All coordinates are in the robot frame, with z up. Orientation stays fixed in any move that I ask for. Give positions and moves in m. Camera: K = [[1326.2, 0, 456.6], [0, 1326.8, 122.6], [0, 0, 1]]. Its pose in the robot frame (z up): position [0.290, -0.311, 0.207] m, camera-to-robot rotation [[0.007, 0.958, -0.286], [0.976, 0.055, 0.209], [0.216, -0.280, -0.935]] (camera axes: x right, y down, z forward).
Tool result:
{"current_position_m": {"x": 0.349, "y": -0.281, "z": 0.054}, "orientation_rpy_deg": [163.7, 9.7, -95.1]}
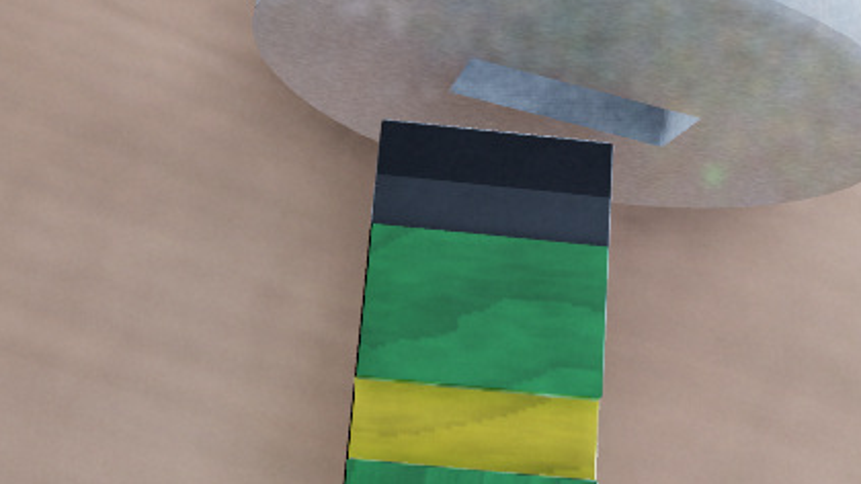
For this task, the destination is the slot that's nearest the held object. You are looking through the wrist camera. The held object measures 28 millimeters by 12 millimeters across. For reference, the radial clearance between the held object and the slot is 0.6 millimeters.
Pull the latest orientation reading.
[163.7, 9.7, -95.1]
